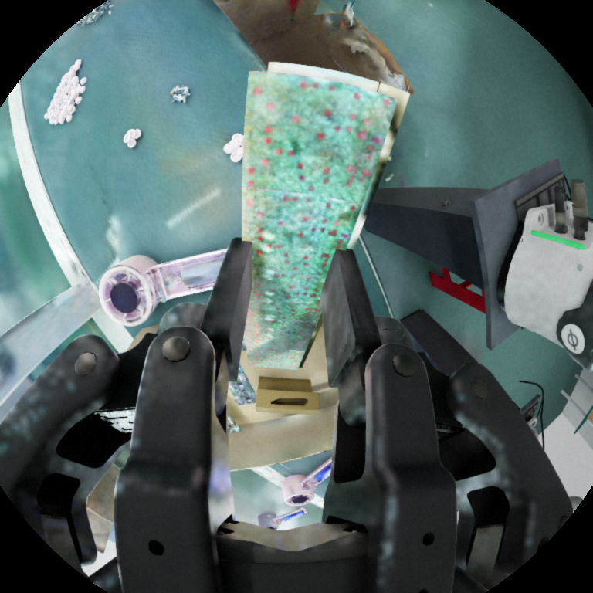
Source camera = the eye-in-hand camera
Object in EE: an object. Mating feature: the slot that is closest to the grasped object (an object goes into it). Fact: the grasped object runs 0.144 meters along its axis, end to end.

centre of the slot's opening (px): (289, 401)
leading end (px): (275, 365)
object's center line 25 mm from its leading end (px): (278, 348)
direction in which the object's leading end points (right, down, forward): [-0.14, 0.61, 0.78]
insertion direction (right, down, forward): [-0.14, 0.59, 0.79]
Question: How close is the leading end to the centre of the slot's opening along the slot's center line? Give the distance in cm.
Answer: Hard to tell from nearly end-on: roughly 8.80 to 11.40 cm. A look from the side would settle it.
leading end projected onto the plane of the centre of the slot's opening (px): (269, 399)
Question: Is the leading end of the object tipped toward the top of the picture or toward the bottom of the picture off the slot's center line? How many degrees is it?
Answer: down, 1°
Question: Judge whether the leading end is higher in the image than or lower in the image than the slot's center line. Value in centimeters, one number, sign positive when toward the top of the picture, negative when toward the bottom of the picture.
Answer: 0.10
